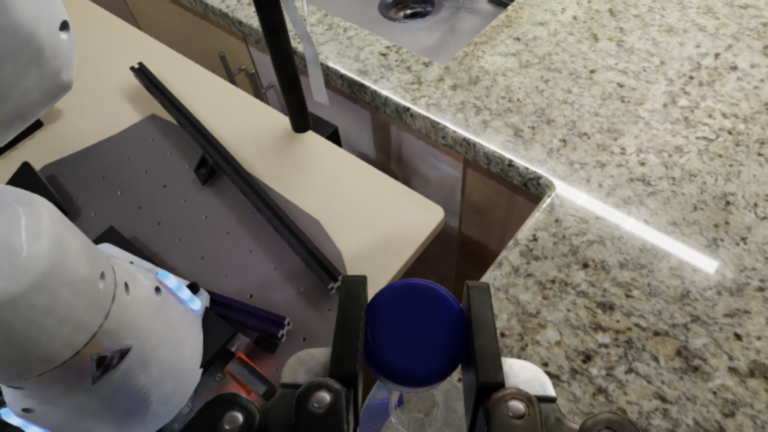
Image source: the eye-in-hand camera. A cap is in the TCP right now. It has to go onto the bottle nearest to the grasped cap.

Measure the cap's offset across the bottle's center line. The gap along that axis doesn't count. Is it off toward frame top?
No

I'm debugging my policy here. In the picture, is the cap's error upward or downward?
Downward

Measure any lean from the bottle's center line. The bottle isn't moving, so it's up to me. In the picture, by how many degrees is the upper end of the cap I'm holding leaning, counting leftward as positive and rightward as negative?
-5°

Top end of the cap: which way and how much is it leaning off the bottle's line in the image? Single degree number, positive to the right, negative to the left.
5°

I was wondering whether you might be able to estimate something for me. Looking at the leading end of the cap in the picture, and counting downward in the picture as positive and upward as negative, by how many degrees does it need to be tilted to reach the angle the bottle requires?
+9°

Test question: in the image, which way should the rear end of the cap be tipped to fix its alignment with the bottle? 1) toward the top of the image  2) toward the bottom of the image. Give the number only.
1

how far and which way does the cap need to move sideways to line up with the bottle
1 mm left

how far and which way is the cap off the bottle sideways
1 mm right

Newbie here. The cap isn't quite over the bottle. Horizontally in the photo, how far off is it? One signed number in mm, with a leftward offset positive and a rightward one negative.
-1 mm
